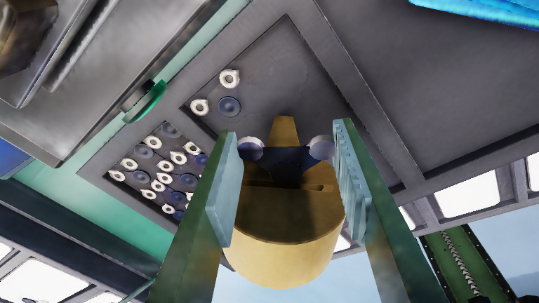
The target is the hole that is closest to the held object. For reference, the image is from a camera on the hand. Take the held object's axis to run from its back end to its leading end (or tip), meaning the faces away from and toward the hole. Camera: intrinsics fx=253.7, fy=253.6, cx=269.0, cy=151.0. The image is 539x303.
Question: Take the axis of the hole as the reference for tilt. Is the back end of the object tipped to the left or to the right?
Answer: left
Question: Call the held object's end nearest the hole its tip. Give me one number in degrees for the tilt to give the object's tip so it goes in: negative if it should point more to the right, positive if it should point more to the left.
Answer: +5°
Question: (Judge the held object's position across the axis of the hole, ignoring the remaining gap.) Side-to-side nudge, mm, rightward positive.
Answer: -2.4 mm
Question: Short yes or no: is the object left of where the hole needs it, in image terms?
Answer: No
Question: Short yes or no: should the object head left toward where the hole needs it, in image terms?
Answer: Yes
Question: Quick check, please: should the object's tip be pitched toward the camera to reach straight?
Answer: Yes
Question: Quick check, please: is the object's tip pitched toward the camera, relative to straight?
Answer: No
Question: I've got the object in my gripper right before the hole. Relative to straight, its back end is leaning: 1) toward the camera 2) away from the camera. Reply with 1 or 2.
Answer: 1
